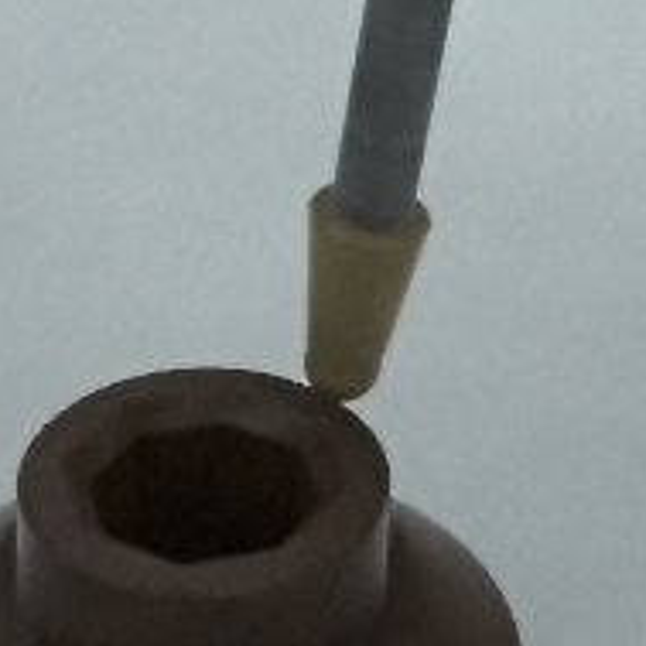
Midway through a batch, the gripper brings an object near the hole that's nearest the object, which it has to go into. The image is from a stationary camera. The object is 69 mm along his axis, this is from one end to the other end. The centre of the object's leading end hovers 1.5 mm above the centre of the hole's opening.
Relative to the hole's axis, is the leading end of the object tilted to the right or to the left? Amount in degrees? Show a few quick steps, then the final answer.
Leading end at [337, 394]
20 mm back along its center line: [388, 112]
If it were straight, that would be at [351, 111]
The difference has a component of 37.1 px to the right
At about 17.18 px/mm, that's 37.1 / 17.18 = 2.2 mm
Its top leans asin(2.2 / 20) = 6° that way, so its leading end points to the left
So: 6° left
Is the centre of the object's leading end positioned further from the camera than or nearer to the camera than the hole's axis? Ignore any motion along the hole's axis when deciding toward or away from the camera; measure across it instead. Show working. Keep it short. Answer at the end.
Leading end at [337, 394], hole at [206, 471]
Gap along the axis ≈ 1.5 mm
Pushed straight in, it lands at [336, 414]
Its miss has a component of 59.1 px further from the camera
Scale that way ≈ 10.0 px/mm
Offset = 59.1 / 10.0 = 5.9 mm
So: Further
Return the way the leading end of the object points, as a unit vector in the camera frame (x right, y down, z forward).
[-0.19, 0.89, 0.40]
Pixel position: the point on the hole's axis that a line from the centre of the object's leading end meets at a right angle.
[207, 451]
